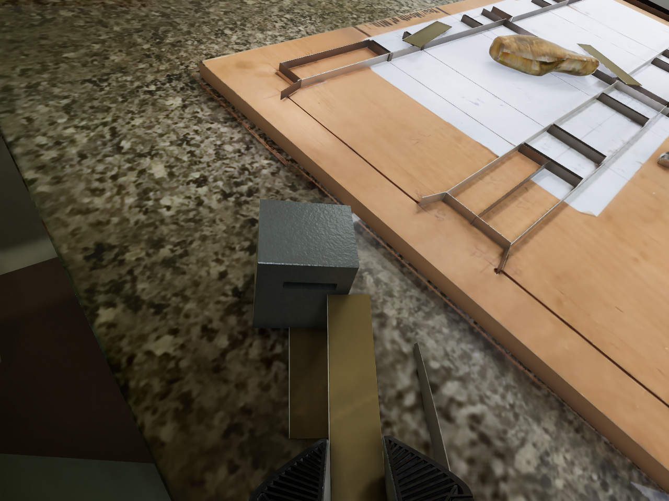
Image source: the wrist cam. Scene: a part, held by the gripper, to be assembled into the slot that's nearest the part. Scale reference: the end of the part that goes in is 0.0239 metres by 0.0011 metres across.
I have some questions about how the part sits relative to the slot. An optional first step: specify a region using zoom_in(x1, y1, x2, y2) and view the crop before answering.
zoom_in(250, 220, 460, 430)
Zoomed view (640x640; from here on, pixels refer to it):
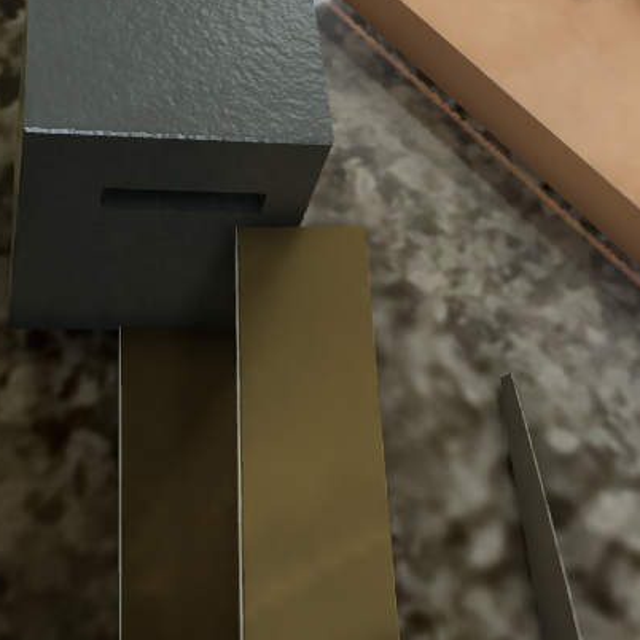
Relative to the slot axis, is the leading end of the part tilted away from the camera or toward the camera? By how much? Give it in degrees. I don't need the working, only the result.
0°
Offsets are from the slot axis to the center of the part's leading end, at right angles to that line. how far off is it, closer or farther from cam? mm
farther, 9.5 mm
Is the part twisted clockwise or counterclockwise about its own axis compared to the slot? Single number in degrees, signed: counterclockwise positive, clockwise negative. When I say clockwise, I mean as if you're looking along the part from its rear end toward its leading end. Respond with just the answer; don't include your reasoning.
11
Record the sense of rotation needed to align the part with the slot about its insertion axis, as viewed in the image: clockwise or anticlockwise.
clockwise
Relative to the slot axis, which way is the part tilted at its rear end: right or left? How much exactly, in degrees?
left, 4°
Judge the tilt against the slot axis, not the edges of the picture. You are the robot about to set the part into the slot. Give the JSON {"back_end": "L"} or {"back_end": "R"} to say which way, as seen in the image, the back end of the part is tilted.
{"back_end": "L"}
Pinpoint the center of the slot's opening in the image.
[183, 201]
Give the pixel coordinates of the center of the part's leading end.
[299, 227]
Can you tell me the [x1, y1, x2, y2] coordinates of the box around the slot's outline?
[100, 187, 266, 213]
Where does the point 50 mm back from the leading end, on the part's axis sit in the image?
[312, 497]
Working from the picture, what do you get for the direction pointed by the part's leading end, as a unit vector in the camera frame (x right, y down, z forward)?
[-0.02, -0.79, 0.61]
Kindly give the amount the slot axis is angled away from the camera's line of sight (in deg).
57°
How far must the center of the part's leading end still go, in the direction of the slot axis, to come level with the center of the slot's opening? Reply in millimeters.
1.9 mm
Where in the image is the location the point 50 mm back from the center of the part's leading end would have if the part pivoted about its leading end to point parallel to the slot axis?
[332, 495]
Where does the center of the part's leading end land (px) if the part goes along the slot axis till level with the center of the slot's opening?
[298, 218]
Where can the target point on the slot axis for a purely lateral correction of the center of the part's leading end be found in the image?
[183, 210]
